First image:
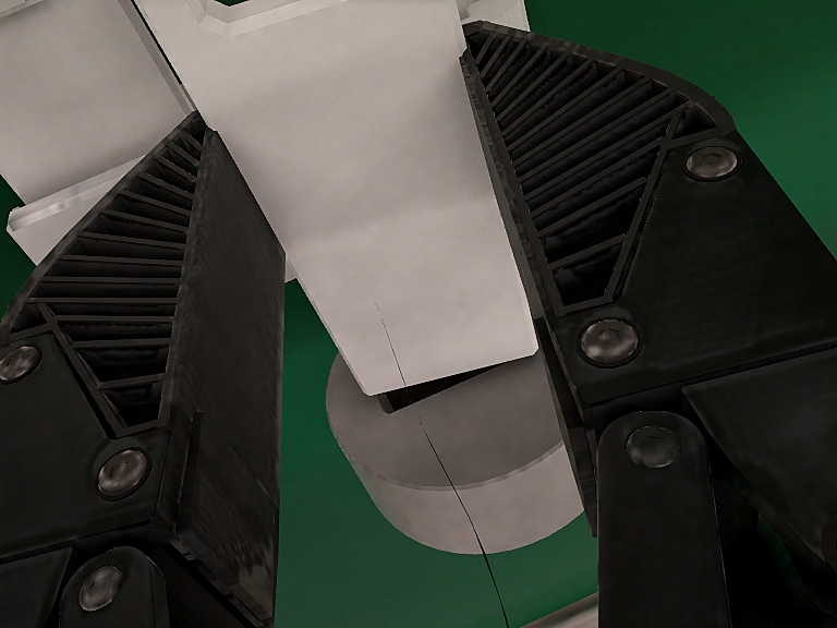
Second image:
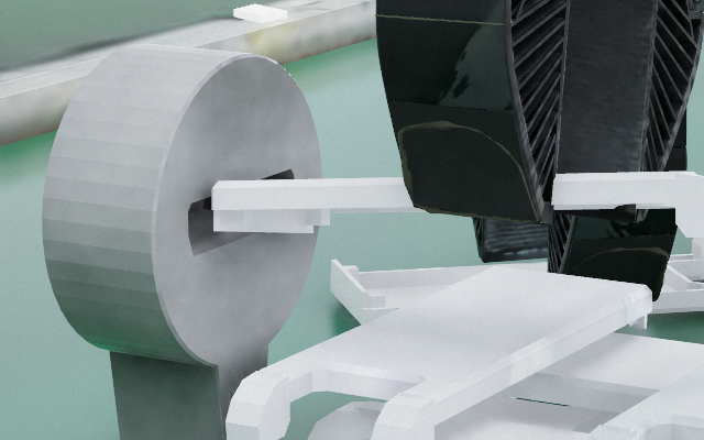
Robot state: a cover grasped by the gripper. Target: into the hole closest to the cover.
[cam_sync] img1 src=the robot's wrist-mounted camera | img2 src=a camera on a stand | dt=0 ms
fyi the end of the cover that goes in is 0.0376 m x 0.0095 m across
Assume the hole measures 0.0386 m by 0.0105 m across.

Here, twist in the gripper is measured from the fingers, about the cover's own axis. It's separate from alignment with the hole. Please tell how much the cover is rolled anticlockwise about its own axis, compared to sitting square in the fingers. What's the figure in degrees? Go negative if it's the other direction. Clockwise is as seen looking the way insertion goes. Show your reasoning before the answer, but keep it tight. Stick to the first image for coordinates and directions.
Across its leading end, its midline runs from [363, 381] to [535, 337]
Square in the fingers, that would run from [363, 382] to [535, 336]
So it's rolled about 1° clockwise
Answer: -1

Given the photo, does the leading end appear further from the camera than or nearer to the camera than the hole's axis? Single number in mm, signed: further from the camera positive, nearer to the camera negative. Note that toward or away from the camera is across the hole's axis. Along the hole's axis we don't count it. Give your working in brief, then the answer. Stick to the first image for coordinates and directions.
The first image: leading end at [448, 360], hole at [460, 362]
The second image: leading end at [261, 207], hole at [242, 211]
Let g be the gap along the axis, d the offset away from the first image's camera, and s the offset to the right in the first image
s ≈ -2.2 mm
In the first image it looks 1.4 mm out along the axis: 0.68 g + 0.73 d + 0.01 s = 1.4
In the second image it looks -1.2 mm across the axis (down is positive): 0.98 d + 0.2 s = -1.2
Solving: g = 2.9 mm, d = -0.8 mm
Answer: -0.8

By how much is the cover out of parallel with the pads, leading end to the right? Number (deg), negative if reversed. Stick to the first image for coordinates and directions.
0

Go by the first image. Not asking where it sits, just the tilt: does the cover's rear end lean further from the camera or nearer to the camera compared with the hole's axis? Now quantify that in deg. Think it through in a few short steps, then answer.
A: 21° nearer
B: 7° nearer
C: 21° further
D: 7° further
If it were straight, the cover would be seen about 43° from end-on
It's seen about 36° from end-on
Its rear end leans 43 - 36 = 7° nearer to the camera, so its leading end points further from the camera
Answer: B

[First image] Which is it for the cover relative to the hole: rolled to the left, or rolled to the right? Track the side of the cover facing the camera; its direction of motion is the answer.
left

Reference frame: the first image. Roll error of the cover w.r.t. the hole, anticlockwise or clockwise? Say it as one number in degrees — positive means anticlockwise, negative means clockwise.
-12
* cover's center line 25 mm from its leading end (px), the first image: [418, 286]
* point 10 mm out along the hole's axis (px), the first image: [448, 331]
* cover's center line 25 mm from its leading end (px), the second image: [372, 206]
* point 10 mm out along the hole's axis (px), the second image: [286, 217]
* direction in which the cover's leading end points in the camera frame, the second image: [-0.86, 0.01, 0.50]
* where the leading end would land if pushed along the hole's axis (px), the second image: [249, 206]
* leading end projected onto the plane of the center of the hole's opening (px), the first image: [451, 368]

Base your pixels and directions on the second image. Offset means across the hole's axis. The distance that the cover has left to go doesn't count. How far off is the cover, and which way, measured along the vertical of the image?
1.2 mm toward the top

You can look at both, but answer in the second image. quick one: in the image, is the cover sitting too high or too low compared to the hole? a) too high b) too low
a
